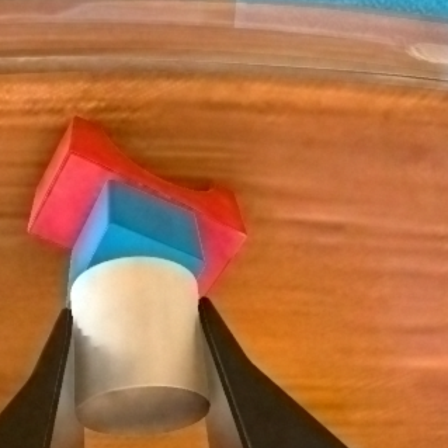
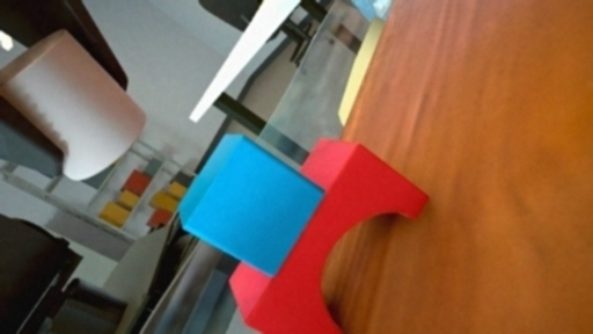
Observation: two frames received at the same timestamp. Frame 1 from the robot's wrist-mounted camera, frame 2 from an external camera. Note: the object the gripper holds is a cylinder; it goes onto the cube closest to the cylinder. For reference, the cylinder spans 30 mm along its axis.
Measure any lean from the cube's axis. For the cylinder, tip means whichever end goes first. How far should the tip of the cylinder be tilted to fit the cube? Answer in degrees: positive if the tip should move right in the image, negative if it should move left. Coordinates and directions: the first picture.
+2°

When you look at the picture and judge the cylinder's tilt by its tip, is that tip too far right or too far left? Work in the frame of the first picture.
The tip is too far left.

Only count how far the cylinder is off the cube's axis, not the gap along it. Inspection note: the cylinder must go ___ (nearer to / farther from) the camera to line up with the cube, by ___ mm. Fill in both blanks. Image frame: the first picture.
Farther from, 16 mm

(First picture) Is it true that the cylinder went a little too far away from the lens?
No

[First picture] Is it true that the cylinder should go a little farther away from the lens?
Yes

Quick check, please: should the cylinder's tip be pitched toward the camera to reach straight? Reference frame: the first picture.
No

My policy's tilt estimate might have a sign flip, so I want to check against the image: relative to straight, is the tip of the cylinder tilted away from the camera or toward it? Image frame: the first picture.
The tip is tilted toward the camera.

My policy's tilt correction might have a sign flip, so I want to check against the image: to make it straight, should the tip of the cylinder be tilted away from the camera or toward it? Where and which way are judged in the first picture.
The tip should be tilted away from the camera.
